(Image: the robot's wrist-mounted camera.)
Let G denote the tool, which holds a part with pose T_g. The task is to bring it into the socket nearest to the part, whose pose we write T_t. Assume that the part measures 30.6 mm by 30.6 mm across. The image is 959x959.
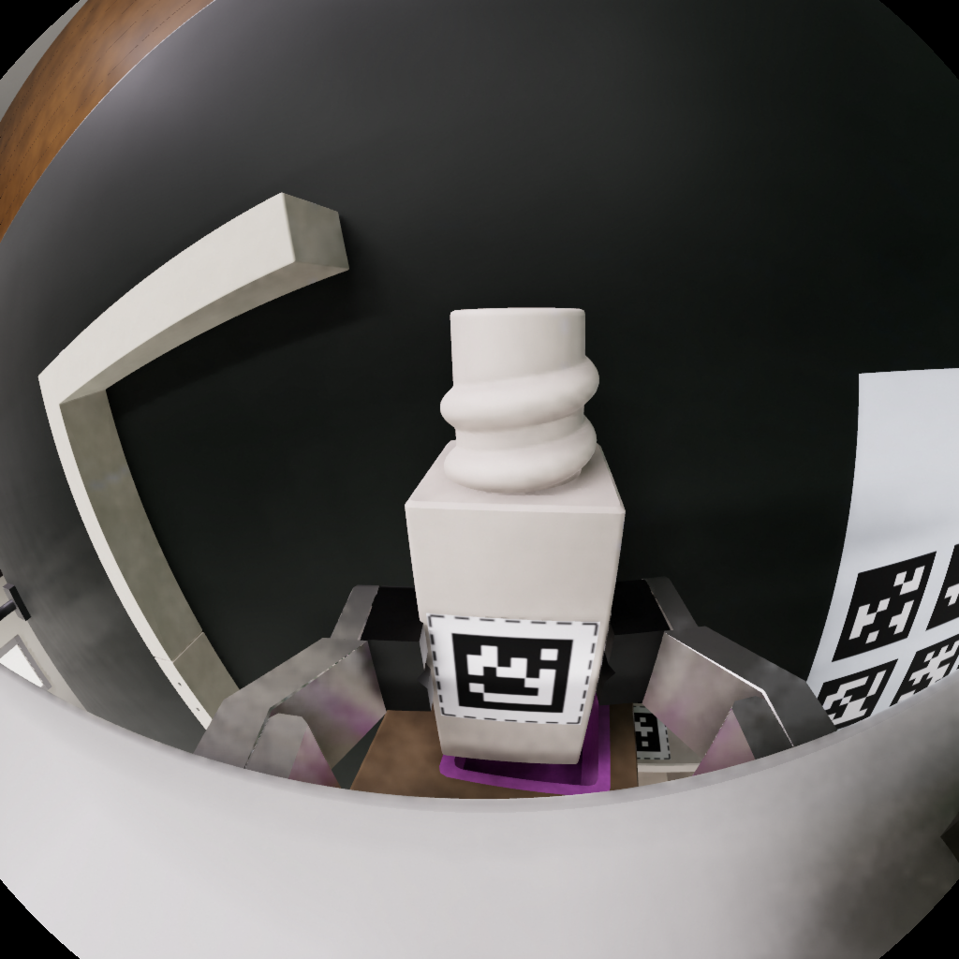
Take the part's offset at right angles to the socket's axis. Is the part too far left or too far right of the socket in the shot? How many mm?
Left, 4.9 mm
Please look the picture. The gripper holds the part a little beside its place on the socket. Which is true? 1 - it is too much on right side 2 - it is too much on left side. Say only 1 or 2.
2
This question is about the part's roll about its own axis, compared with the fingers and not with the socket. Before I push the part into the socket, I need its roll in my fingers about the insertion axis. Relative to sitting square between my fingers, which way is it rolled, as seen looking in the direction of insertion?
Clockwise
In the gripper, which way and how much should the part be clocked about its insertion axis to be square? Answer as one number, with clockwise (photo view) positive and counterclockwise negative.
-7.0°
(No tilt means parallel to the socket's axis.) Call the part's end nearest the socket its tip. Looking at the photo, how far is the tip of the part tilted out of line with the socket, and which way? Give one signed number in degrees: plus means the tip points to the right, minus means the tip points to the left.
3.9°
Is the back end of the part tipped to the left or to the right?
left
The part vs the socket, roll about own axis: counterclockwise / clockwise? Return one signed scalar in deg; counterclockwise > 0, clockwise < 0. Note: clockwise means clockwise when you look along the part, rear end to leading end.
3.1
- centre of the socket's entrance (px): x=533, y=724
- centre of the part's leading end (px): x=515, y=711
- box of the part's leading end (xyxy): [441, 664, 578, 765]
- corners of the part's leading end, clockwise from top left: x=464, y=664, x=575, y=670, x=578, y=765, x=441, y=756
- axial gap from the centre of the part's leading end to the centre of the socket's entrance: 4.3 mm
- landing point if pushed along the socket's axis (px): x=513, y=721
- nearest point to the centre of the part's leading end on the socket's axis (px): x=535, y=714
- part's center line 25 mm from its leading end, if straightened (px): x=525, y=639
